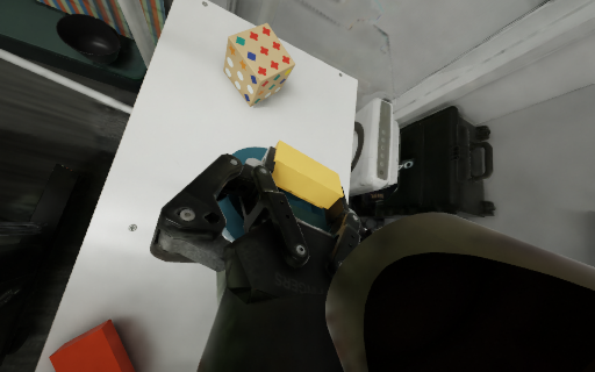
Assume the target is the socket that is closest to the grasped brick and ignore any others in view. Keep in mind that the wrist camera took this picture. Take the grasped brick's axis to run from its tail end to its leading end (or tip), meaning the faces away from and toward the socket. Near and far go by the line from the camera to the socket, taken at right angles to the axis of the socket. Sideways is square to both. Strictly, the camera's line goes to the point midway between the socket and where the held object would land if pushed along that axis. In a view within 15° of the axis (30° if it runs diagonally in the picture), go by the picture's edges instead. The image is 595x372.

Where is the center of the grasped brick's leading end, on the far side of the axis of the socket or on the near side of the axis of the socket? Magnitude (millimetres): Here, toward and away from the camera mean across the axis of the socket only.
far side, 2 mm

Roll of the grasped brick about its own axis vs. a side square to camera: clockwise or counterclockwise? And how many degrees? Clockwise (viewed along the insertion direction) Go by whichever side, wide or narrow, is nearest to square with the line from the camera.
counterclockwise, 21°

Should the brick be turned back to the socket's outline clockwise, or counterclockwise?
counterclockwise

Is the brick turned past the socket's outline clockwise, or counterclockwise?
clockwise

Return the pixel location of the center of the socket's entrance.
(291, 191)

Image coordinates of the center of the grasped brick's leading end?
(295, 186)

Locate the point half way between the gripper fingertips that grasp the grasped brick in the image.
(302, 171)

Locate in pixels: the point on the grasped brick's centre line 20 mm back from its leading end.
(308, 170)

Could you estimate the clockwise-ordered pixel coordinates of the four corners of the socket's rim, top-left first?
(260, 167), (318, 192), (323, 216), (257, 191)

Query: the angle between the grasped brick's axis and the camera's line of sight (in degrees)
57°

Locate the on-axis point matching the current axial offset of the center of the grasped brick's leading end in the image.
(295, 187)

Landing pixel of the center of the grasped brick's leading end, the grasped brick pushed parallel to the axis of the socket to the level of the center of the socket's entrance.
(292, 191)

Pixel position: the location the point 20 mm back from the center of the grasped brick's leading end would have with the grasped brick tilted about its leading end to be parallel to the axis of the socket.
(308, 170)
